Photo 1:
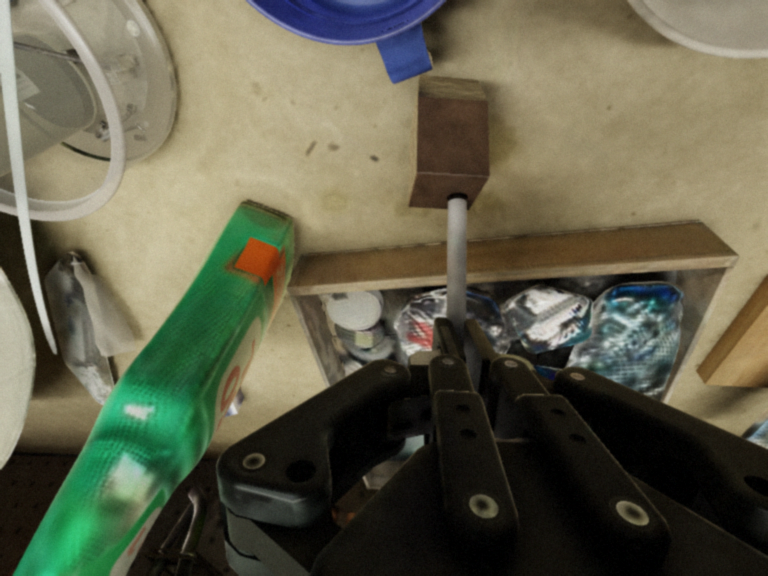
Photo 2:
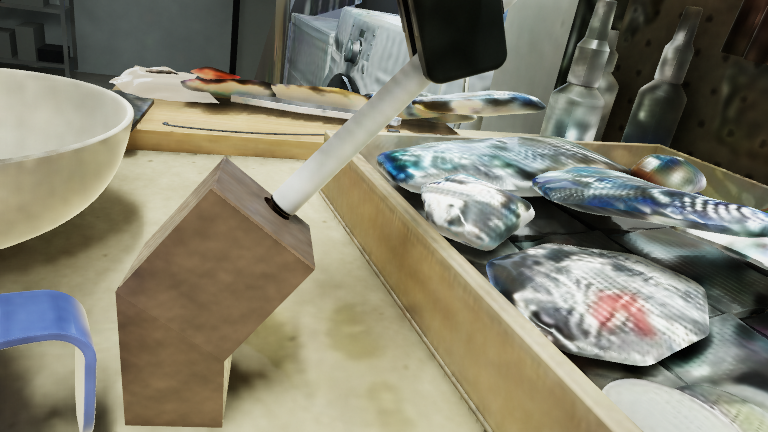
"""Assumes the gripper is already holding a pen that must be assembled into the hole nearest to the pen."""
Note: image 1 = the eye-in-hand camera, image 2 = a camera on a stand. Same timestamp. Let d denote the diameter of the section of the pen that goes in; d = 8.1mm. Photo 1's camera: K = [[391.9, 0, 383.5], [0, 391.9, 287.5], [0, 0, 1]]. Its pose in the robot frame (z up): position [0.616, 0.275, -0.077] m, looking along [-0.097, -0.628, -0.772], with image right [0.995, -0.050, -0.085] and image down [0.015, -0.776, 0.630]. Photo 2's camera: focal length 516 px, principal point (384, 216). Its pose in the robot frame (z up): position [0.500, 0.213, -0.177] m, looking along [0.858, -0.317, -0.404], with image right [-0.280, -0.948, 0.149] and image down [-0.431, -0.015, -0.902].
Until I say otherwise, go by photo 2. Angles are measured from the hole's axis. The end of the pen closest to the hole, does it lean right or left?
It leans left.
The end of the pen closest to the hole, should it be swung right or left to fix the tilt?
It should be swung right.
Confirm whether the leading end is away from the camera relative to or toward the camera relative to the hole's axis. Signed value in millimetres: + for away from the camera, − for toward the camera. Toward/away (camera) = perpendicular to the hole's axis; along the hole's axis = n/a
0
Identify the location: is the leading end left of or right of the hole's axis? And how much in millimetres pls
0 mm
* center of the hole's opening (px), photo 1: (457, 197)
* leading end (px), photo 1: (457, 199)
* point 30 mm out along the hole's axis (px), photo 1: (457, 262)
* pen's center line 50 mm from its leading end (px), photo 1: (456, 312)
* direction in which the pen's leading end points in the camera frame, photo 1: [0.04, -0.98, 0.19]
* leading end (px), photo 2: (280, 207)
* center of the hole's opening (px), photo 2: (276, 208)
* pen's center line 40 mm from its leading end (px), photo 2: (385, 105)
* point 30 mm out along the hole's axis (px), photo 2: (352, 129)
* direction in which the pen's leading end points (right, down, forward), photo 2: [-0.73, 0.68, 0.12]
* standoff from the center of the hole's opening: 1 mm
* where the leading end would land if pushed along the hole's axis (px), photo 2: (278, 209)
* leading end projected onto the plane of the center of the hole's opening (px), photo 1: (457, 197)
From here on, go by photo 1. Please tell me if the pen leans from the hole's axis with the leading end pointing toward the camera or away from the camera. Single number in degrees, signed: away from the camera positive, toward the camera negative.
-2.0
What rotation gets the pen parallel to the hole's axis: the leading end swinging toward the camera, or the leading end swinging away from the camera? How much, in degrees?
away, 2.0°
